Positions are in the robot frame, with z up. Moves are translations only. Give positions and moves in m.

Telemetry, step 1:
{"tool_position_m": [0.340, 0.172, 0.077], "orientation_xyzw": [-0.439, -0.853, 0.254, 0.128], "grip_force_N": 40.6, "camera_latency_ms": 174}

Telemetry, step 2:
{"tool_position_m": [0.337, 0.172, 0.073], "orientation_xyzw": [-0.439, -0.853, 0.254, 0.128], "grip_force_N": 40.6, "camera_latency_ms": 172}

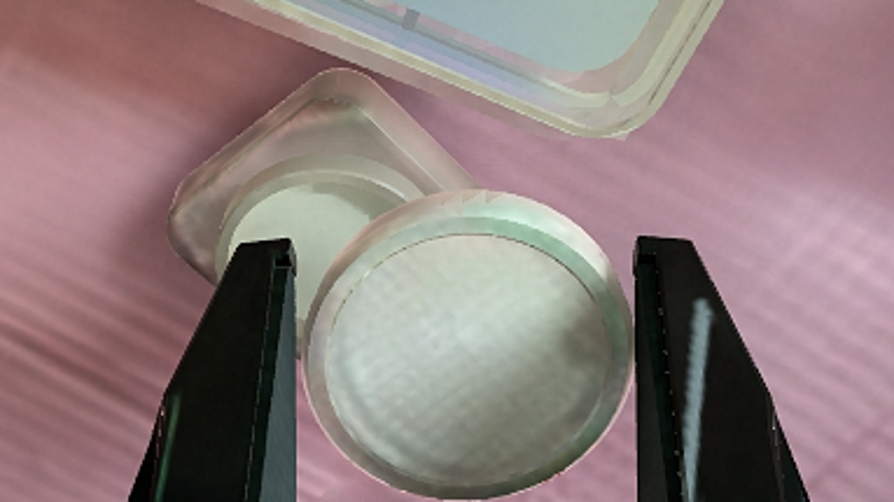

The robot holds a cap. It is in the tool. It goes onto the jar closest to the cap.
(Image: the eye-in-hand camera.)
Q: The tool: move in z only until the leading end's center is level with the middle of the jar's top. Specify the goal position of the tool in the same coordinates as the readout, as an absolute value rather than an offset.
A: [0.337, 0.172, 0.050]
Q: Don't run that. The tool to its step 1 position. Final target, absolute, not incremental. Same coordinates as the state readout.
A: [0.340, 0.172, 0.077]
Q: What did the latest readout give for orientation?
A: [-0.439, -0.853, 0.254, 0.128]
